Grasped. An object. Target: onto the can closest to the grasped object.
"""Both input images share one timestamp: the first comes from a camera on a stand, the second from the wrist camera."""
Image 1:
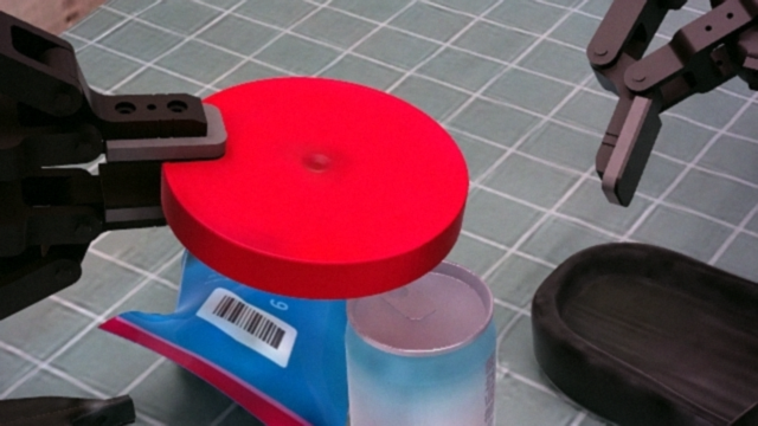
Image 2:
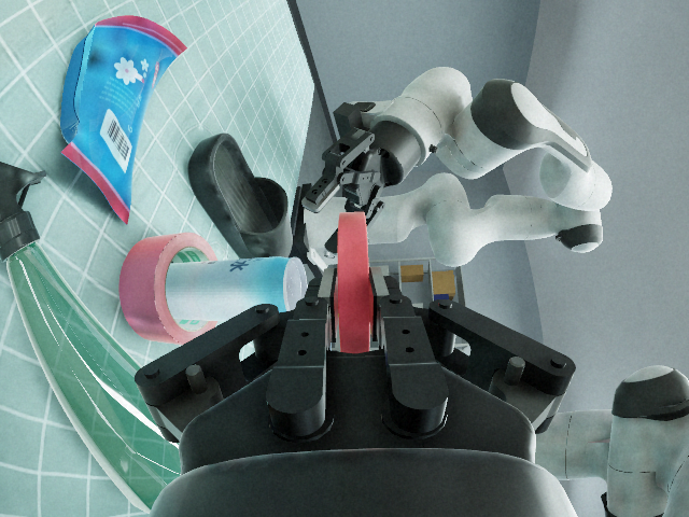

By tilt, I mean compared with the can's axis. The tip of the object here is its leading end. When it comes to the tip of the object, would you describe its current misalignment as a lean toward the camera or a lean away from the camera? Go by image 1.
Away

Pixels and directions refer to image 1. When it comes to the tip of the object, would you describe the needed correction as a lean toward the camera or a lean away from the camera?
Toward

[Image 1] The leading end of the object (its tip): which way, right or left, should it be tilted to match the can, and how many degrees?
Right, 8°

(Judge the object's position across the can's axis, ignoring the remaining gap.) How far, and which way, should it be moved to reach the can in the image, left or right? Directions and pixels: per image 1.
33.3 mm right

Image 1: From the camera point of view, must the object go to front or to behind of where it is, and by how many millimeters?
To front, 5.4 mm

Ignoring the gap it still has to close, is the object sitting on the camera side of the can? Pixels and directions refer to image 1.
No

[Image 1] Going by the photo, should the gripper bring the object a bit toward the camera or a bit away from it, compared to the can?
A bit toward the camera, 5.4 mm.
